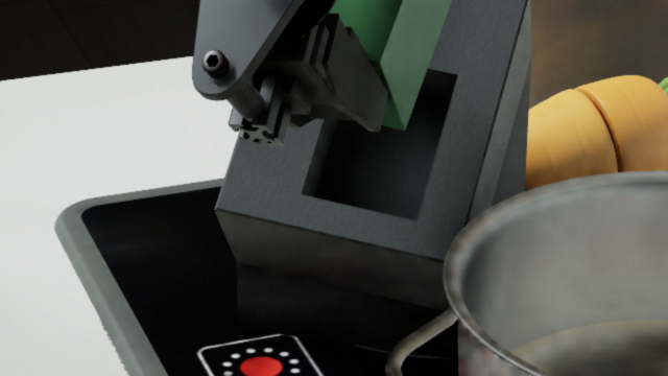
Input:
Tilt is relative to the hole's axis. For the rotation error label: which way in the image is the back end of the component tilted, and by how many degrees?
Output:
Left, 5°

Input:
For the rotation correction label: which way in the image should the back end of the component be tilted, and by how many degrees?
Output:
Right, 5°

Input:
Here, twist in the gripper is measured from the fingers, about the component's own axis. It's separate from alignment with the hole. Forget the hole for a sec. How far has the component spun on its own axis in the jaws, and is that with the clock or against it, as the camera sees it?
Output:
7 degrees with the clock

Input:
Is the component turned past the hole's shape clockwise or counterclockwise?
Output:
clockwise

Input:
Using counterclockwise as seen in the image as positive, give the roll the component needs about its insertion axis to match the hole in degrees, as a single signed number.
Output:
3

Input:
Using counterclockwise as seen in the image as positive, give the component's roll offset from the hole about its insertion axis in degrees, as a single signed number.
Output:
-3

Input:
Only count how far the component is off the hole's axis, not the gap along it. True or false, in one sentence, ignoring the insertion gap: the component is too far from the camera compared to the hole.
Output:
True, it is too far from the camera.

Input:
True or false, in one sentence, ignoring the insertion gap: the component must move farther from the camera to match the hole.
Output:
False, it must not move farther from the camera.

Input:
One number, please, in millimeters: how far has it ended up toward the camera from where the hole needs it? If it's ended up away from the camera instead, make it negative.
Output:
-10.4 mm

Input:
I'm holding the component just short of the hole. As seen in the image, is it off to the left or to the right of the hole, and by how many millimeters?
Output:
To the right, 3.7 mm

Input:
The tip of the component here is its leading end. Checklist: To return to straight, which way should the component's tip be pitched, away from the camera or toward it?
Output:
The tip should be pitched 2° away from the camera.
